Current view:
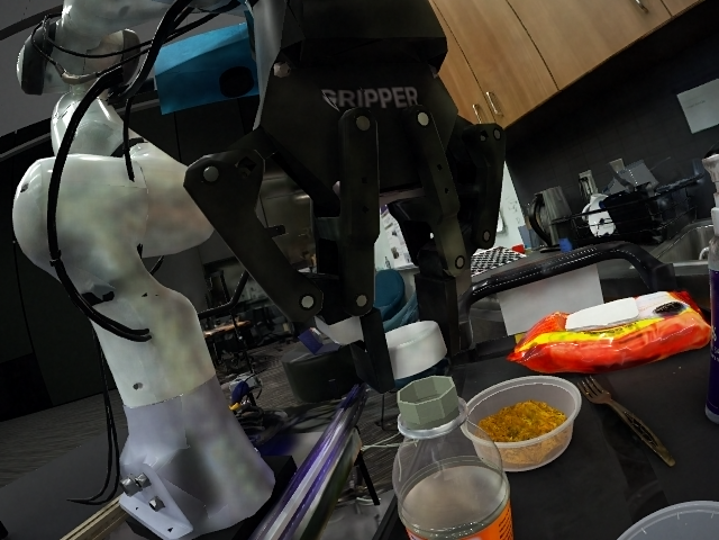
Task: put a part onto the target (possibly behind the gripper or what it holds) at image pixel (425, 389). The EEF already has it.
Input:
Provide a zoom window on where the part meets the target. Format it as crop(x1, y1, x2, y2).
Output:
crop(310, 300, 460, 450)
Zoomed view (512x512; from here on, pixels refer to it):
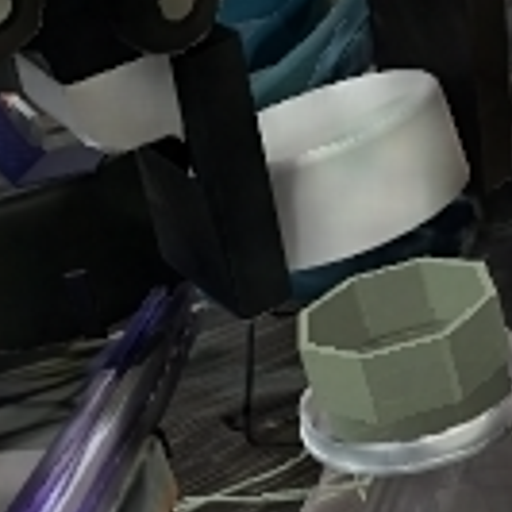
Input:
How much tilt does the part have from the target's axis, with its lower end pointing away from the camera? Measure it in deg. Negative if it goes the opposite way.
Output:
-1
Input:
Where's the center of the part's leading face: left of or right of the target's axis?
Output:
left
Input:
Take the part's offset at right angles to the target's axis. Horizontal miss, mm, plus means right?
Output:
-3.2 mm
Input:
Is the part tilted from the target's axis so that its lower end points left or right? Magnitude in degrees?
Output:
right, 4°
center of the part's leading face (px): (344, 212)
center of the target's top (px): (394, 304)
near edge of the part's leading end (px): (354, 256)
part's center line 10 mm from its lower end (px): (319, 144)
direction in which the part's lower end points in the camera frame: [0.35, 0.93, -0.01]
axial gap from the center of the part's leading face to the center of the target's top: 15.5 mm
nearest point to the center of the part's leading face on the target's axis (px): (366, 202)
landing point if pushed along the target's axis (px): (372, 314)
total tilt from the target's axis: 4°
